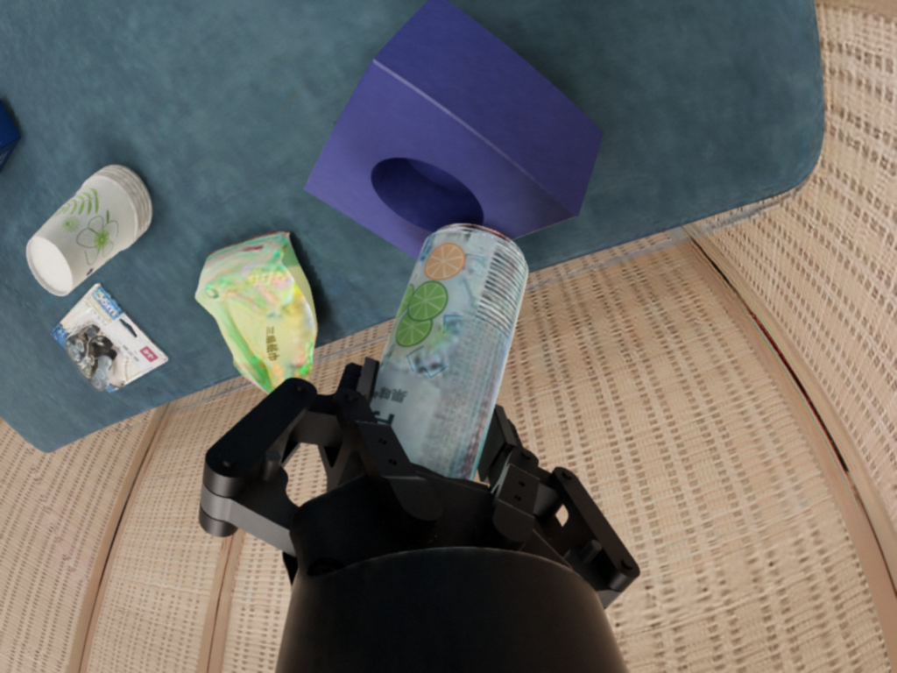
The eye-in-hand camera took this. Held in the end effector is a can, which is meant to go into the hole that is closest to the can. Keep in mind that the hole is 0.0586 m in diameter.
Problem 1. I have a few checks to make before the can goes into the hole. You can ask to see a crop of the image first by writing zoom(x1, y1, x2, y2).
zoom(140, 0, 660, 520)
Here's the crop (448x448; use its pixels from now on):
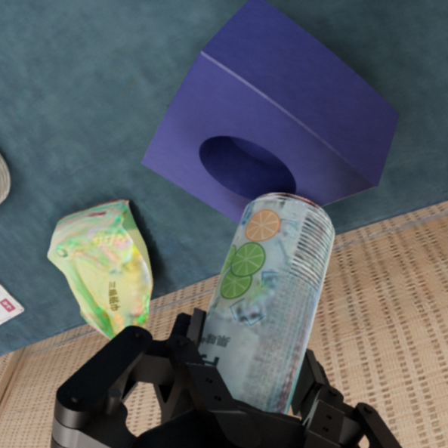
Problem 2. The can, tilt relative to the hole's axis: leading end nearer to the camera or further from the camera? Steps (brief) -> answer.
Leading end at [291, 217]
50 mm back along its center line: [267, 293]
If it were straight, that would be at [258, 292]
The difference has a component of 2.3 px nearer to the camera
At about 0.48 px/mm, that's 2.3 / 0.48 = 4.8 mm
Its back end leans asin(4.8 / 50) = 6° that way, so its leading end points further from the camera
So: further
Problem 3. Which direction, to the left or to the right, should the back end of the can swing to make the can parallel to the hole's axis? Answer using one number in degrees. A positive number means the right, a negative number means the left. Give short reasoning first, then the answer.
Leading end at [291, 217]
50 mm back along its center line: [267, 293]
If it were straight, that would be at [258, 292]
The difference has a component of 8.5 px to the right
At about 1.82 px/mm, that's 8.5 / 1.82 = 4.7 mm
Its back end leans asin(4.7 / 50) = 5° that way, so its leading end points to the left
So: -5
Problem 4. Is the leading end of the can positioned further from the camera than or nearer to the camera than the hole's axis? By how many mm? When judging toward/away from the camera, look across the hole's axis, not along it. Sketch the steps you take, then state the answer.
Leading end at [291, 217], hole at [246, 172]
Gap along the axis ≈ 3.8 mm
Pushed straight in, it lands at [293, 212]
Its miss has a component of 15.7 px further from the camera
Scale that way ≈ 0.83 px/mm
Offset = 15.7 / 0.83 = 18.9 mm
So: further, 18.9 mm
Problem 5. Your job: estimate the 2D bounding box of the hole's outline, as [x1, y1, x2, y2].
[199, 136, 295, 203]
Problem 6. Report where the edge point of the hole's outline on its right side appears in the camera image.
[294, 195]
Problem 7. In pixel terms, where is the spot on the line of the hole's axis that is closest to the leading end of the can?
[243, 177]
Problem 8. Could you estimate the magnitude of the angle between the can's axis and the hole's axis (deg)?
8°
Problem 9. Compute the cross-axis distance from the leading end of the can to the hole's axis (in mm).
39.5 mm
